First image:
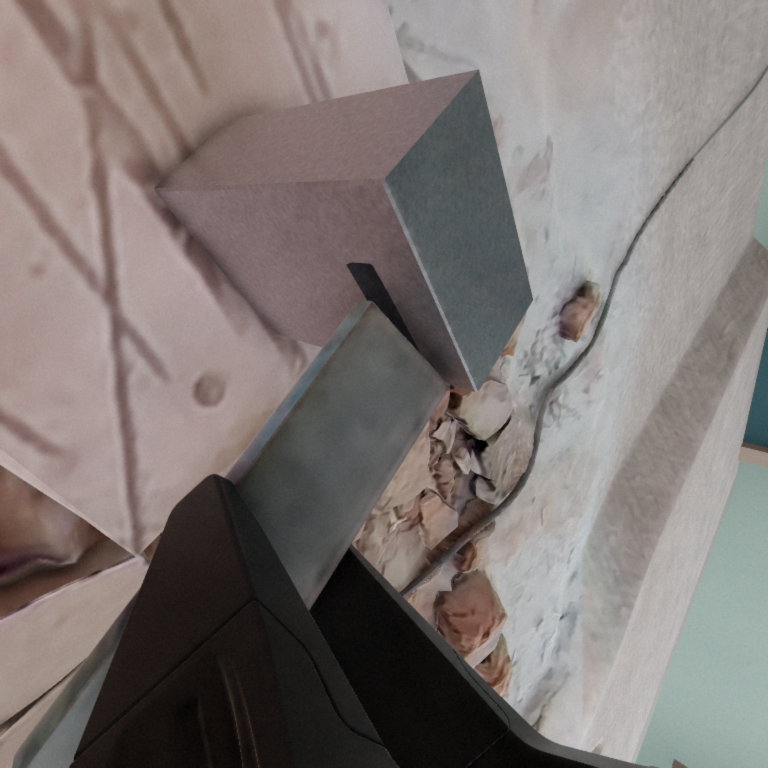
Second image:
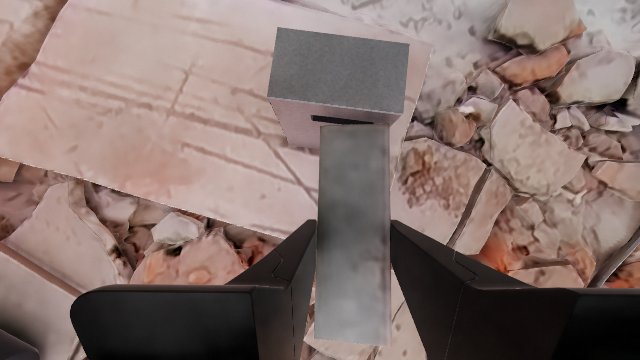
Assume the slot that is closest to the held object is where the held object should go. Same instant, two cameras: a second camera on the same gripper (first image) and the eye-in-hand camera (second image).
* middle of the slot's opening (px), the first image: (388, 317)
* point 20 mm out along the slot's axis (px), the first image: (337, 386)
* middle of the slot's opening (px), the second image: (343, 121)

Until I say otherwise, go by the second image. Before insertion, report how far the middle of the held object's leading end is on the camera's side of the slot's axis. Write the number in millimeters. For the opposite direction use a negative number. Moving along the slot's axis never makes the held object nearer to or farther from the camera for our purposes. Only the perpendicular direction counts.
4.3

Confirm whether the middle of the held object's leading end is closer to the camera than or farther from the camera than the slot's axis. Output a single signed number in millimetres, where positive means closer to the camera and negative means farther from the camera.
4.3

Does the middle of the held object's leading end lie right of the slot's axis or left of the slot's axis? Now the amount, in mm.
right, 5.2 mm

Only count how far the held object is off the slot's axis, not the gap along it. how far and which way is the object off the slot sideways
5.2 mm right
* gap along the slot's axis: 2.8 mm
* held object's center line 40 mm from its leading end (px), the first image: (301, 498)
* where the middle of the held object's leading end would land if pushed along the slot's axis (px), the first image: (413, 335)

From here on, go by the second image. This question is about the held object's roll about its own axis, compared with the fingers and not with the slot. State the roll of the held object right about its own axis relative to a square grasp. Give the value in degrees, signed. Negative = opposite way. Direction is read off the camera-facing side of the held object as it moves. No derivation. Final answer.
-10
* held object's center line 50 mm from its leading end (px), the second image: (353, 234)
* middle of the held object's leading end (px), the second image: (354, 125)
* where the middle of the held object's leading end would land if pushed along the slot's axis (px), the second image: (355, 119)

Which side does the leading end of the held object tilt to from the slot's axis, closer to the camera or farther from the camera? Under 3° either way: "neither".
closer

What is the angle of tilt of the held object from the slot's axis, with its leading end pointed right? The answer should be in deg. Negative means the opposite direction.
-6
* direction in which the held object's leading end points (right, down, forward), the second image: [0.01, -1.00, 0.00]
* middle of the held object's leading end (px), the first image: (406, 344)

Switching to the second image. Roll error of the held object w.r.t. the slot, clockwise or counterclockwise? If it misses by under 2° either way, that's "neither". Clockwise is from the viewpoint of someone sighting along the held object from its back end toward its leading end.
counterclockwise
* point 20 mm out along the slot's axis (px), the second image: (338, 162)
